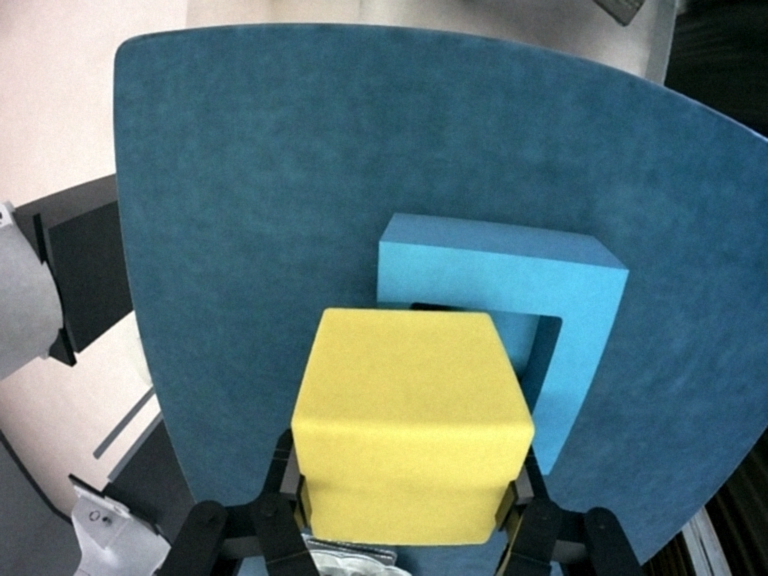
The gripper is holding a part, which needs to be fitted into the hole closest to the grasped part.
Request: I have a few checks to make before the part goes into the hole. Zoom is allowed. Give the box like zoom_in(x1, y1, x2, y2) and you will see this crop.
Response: zoom_in(230, 100, 700, 570)
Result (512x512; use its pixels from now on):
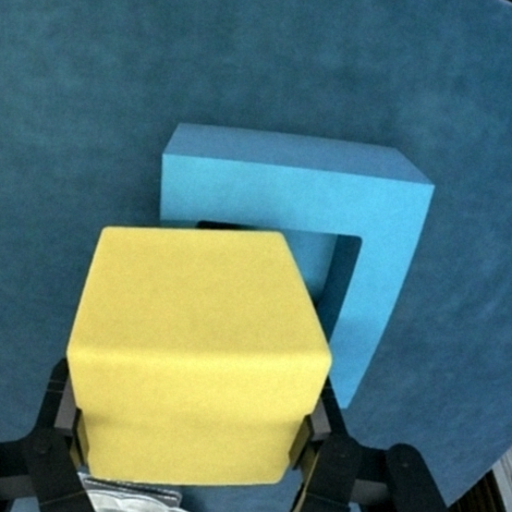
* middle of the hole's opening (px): (267, 297)
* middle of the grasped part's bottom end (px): (188, 299)
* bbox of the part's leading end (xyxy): [101, 224, 282, 356]
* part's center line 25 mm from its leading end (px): (189, 339)
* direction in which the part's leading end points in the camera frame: [0.03, -0.43, 0.90]
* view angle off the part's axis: 38 degrees
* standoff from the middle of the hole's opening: 11.4 mm
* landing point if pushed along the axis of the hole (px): (191, 284)
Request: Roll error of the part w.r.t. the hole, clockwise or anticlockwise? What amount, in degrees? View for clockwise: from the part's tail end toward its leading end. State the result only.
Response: 1 degree anticlockwise
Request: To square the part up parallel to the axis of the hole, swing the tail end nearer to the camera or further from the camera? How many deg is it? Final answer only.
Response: 1 degree nearer
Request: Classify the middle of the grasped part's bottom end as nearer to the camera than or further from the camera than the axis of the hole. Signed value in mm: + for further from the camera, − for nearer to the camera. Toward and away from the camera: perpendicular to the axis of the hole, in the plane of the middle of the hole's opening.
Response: -5.6
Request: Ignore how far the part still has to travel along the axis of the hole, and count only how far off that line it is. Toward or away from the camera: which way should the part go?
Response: Away from the camera
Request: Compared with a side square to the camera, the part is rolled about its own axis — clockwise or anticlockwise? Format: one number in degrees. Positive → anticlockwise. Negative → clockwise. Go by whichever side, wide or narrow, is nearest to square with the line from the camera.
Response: -3
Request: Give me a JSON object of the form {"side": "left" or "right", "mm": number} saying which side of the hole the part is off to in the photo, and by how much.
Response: {"side": "left", "mm": 34.6}
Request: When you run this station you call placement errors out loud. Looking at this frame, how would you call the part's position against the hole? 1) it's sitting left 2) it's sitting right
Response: 1
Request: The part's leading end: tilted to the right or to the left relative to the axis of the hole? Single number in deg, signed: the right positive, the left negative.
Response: -7
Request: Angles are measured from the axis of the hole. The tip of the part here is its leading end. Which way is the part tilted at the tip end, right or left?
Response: Left
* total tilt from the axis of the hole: 7 degrees
